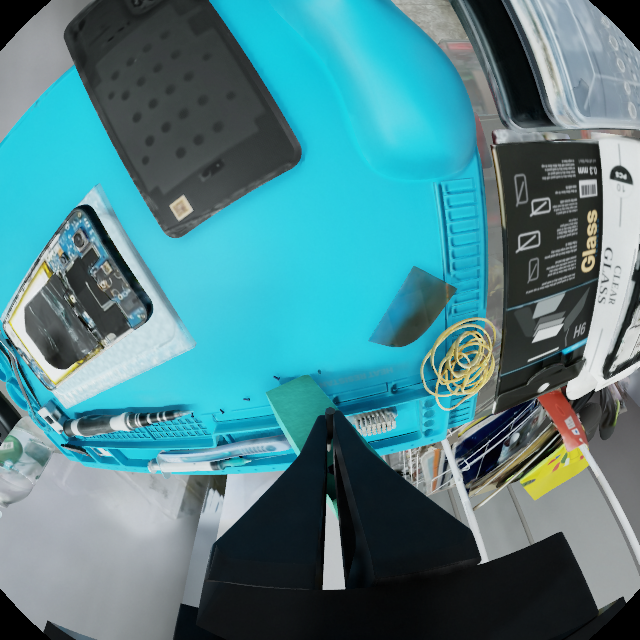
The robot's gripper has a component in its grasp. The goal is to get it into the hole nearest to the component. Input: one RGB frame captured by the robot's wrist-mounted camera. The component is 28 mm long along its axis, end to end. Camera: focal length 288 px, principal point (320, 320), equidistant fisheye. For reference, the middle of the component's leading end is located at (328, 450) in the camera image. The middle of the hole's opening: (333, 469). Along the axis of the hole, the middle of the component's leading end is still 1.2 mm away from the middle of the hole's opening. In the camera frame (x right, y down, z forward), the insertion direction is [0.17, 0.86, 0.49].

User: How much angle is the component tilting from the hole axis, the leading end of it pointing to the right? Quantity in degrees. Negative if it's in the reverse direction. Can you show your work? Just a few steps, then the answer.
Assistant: Leading end at (328, 450)
20 mm back along its center line: (329, 423)
If it were straight, that would be at (321, 423)
The difference has a component of 8.3 px to the right
At about 2.56 px/mm, that's 8.3 / 2.56 = 3.2 mm
Its rear end leans asin(3.2 / 20) = 9° that way, so its leading end points to the left
So: -9
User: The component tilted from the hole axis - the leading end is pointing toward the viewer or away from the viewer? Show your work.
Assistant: Leading end at (328, 450)
20 mm back along its center line: (329, 423)
If it were straight, that would be at (321, 423)
The difference has a component of 1.6 px toward the viewer
At about 1.9 px/mm, that's 1.6 / 1.9 = 0.8 mm
Its rear end leans asin(0.8 / 20) = 2° that way, so its leading end points away from the viewer
So: away
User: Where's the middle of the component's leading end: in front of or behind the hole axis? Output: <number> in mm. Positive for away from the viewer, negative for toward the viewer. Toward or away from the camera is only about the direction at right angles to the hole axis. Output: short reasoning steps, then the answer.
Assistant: Leading end at (328, 450), hole at (333, 469)
Gap along the axis ≈ 1.2 mm
Pushed straight in, it lands at (329, 452)
Its miss has a component of 17.4 px away from the viewer
Scale that way ≈ 1.87 px/mm
Offset = 17.4 / 1.87 = 9.3 mm
So: 9.3
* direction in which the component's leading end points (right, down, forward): [0.00, 0.86, 0.50]
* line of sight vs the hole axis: 31 deg
